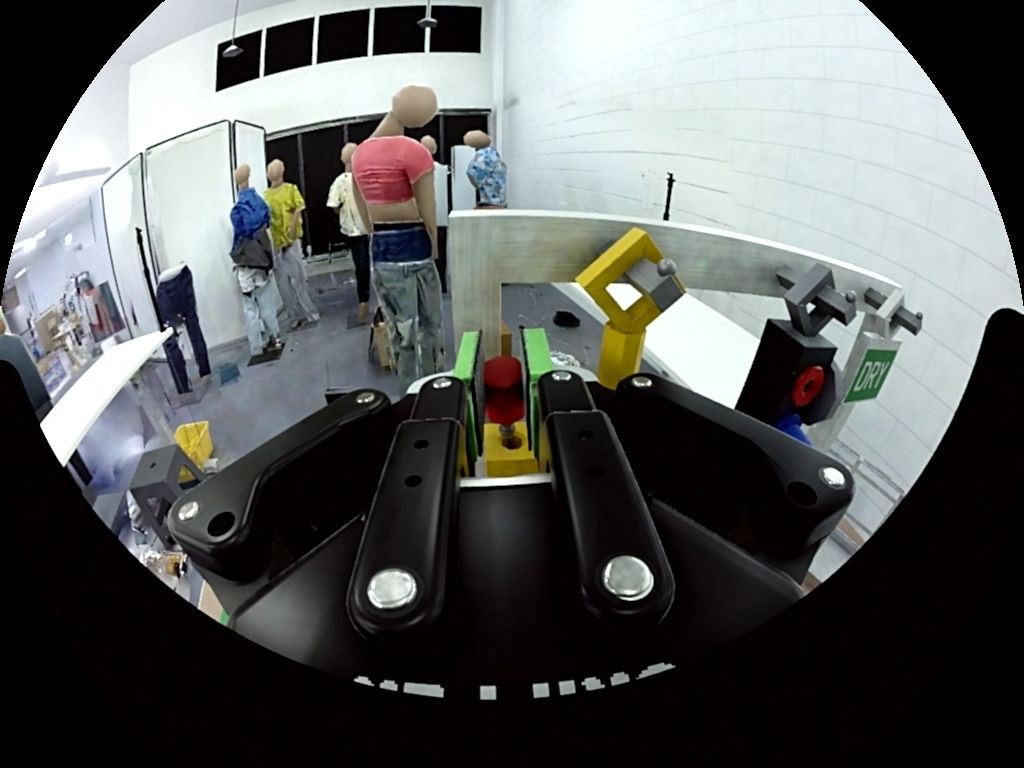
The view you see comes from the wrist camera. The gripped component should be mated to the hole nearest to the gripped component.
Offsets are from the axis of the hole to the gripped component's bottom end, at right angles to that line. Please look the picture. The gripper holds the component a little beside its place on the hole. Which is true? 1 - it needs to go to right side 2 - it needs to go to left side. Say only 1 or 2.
1

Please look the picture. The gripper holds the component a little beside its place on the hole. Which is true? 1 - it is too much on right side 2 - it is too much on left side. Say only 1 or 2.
2

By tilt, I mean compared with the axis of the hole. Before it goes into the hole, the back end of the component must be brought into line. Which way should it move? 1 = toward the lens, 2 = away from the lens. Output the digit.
2

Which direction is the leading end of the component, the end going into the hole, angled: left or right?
right
